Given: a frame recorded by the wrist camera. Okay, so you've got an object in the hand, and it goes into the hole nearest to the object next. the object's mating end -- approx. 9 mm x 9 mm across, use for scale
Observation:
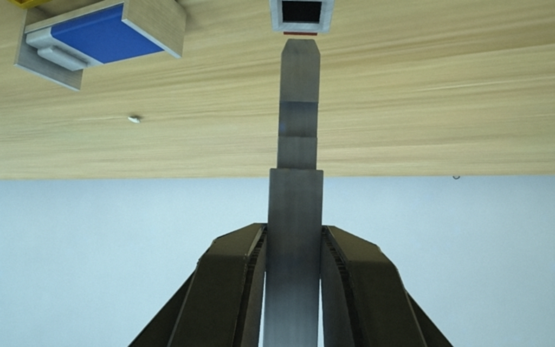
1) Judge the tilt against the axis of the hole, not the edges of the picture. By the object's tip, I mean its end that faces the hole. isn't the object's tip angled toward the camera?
yes
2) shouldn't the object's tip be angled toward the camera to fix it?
no
